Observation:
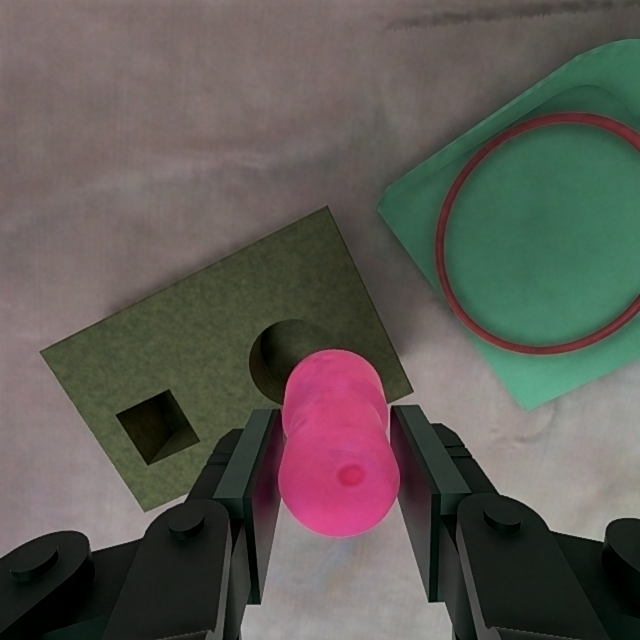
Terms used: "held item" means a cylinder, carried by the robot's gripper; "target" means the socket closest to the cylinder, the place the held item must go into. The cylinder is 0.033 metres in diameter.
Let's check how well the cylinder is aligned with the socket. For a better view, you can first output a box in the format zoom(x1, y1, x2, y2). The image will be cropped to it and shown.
zoom(170, 260, 490, 580)
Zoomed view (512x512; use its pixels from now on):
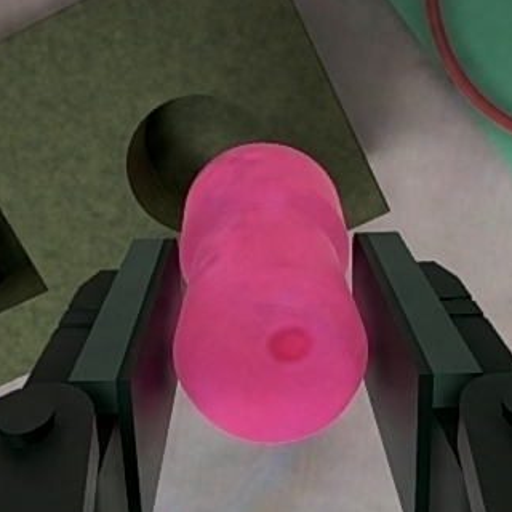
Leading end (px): (262, 210)
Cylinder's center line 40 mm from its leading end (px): (269, 337)
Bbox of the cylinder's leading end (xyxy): [187, 140, 337, 275]
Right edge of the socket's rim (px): (272, 171)
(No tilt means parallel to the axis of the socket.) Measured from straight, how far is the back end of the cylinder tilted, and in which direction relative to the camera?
5.9°, away from the camera
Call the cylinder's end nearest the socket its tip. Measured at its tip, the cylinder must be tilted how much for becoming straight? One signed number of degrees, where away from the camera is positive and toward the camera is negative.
+5.9°
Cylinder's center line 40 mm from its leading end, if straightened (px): (270, 313)
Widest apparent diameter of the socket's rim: 147 px
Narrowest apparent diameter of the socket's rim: 140 px
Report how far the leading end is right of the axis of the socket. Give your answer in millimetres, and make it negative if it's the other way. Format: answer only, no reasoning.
15.6
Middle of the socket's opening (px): (199, 166)
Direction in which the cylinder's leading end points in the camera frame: [0.01, -0.29, 0.96]
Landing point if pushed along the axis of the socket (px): (258, 169)
